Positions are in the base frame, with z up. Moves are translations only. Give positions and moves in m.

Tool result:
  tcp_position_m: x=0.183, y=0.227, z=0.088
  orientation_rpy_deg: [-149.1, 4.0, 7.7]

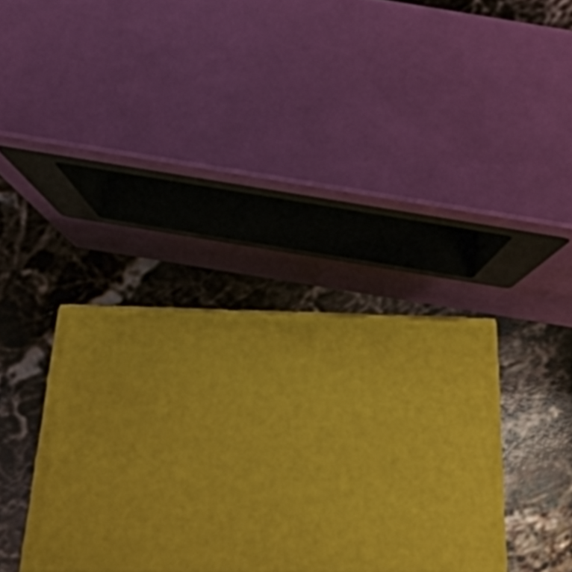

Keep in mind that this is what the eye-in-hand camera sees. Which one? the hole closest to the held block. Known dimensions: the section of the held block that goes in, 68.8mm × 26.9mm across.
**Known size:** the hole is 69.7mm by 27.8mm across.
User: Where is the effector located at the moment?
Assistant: x=0.183, y=0.227, z=0.088
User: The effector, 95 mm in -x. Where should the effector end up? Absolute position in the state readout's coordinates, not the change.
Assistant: x=0.088, y=0.227, z=0.088
